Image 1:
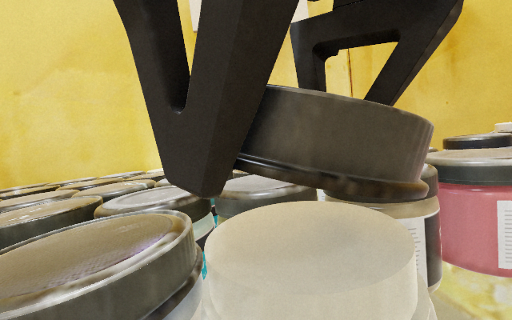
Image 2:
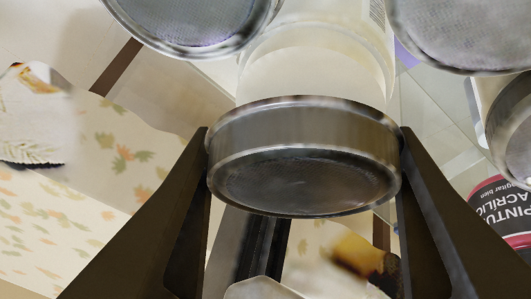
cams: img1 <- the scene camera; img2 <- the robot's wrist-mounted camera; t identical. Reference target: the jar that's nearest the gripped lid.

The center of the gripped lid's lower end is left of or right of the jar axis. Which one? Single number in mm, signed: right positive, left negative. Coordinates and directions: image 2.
0.5
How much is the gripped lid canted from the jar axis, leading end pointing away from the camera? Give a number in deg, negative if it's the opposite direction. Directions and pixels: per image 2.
-15
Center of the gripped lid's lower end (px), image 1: [290, 158]
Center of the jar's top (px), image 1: [299, 228]
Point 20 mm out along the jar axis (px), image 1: [293, 167]
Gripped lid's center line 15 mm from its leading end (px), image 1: [300, 111]
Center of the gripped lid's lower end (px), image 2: [301, 151]
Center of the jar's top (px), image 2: [307, 111]
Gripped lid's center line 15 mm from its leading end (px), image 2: [301, 189]
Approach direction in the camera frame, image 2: [0.20, -0.72, 0.66]
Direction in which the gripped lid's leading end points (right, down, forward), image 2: [0.04, -0.89, 0.46]
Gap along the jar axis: 23.1 mm
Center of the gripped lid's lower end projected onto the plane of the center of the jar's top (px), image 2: [309, 110]
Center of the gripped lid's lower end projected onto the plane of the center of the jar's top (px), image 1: [298, 227]
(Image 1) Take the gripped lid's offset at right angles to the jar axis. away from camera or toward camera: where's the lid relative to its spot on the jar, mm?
away from camera, 1.0 mm
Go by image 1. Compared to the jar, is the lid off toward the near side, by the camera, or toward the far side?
Toward the far side, 1.0 mm.
